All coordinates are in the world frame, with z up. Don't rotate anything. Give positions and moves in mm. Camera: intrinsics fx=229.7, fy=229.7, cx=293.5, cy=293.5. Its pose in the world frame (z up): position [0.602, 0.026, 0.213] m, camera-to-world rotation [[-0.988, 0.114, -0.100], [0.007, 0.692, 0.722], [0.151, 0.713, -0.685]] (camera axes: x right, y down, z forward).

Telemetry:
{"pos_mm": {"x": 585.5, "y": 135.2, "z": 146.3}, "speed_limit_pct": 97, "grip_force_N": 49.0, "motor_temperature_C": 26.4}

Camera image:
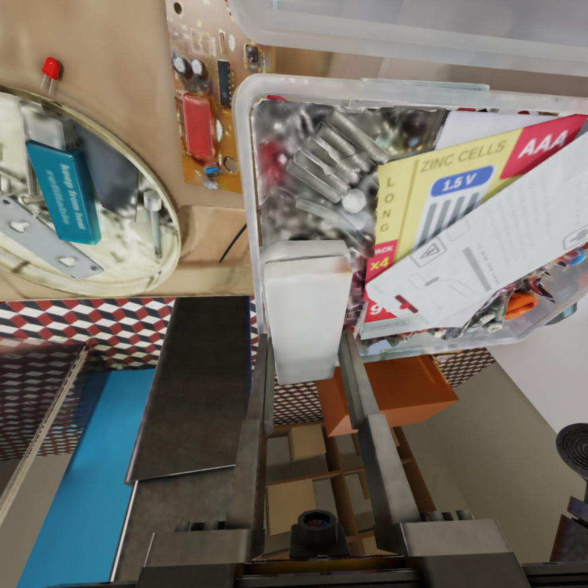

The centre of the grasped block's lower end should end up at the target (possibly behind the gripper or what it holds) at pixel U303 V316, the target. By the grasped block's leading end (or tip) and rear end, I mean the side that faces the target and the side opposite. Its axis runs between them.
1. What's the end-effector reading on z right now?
146.3
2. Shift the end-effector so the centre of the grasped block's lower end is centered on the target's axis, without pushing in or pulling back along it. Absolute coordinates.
{"x": 585.5, "y": 135.2, "z": 146.3}
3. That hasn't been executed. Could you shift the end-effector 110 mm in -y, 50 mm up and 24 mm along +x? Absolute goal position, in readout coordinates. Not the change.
{"x": 609.5, "y": 25.2, "z": 196.3}
